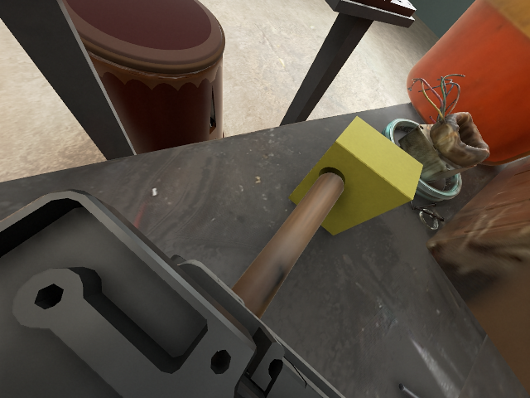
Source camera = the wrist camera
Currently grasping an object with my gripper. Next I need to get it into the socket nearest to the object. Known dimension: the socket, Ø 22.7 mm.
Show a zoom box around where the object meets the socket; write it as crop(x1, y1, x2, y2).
crop(270, 150, 370, 250)
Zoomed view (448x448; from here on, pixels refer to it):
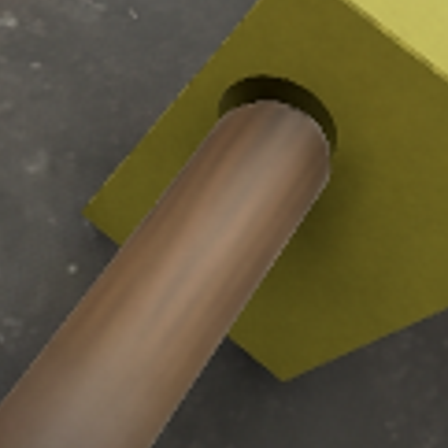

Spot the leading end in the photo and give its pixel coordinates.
(282,137)

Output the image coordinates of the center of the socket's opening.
(274,127)

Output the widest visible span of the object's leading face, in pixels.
103

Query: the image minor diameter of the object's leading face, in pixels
70

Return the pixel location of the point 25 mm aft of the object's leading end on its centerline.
(217,227)

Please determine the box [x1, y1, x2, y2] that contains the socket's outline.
[217, 75, 337, 176]

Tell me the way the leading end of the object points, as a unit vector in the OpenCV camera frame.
[0.61, -0.66, 0.44]

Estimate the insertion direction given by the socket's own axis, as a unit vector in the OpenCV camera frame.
[0.59, -0.63, 0.50]

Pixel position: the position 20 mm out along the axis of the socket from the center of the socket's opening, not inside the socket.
(227,193)

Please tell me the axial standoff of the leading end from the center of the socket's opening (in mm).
1.2

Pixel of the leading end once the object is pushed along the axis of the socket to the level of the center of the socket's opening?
(284,133)

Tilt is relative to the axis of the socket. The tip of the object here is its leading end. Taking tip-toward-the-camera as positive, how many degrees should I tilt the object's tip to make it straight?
-4 degrees

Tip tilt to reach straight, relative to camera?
4° away from the camera.

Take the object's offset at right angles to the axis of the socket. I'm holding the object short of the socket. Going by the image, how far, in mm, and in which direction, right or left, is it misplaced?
2.2 mm, right

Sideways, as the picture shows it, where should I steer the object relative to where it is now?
Further left

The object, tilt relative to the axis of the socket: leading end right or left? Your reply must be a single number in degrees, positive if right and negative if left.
1
